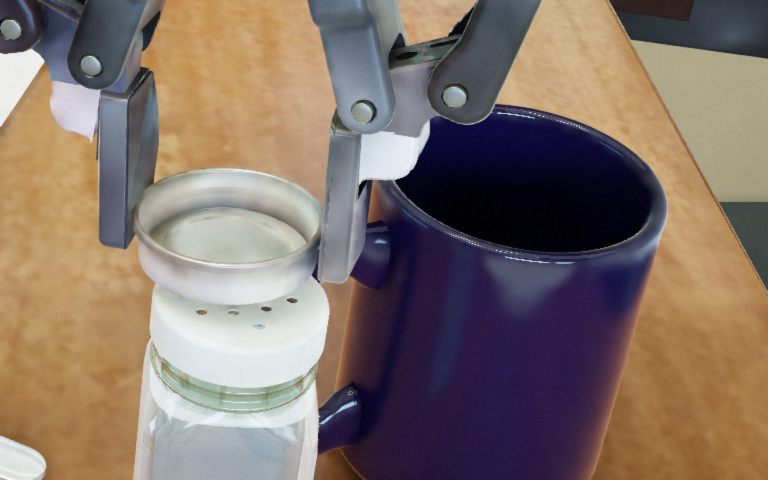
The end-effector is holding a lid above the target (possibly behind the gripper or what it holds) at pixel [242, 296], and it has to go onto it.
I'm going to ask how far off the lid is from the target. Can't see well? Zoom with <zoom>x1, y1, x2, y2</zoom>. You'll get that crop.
<zoom>10, 70, 400, 460</zoom>
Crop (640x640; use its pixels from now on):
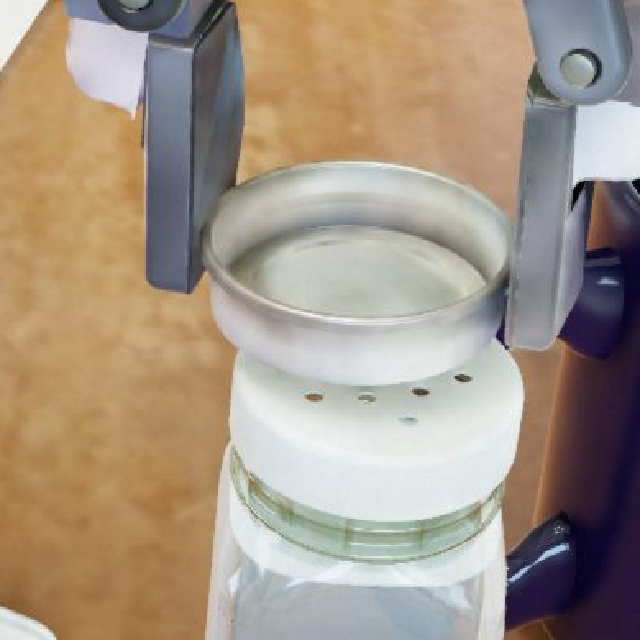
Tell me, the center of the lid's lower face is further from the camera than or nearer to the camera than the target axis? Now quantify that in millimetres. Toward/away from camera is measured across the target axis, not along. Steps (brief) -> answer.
Leading end at [357, 306], target at [380, 371]
Gap along the axis ≈ 6.3 mm
Pushed straight on, it lands at [353, 342]
Its miss has a component of 25.3 px further from the camera
Scale that way ≈ 4.15 px/mm
Offset = 25.3 / 4.15 = 6.1 mm
Answer: Further, 6.1 mm
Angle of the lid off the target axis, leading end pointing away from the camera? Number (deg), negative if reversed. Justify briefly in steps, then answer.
If it were straight, the lid would be seen about 56° from end-on
It's seen about 58° from end-on
Its rear end leans 58 - 56 = 2° further from the camera, so its leading end points nearer to the camera
Answer: -2
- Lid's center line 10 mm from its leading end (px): [360, 244]
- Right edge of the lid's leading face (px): [503, 316]
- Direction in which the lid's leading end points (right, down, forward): [-0.08, 0.85, 0.52]
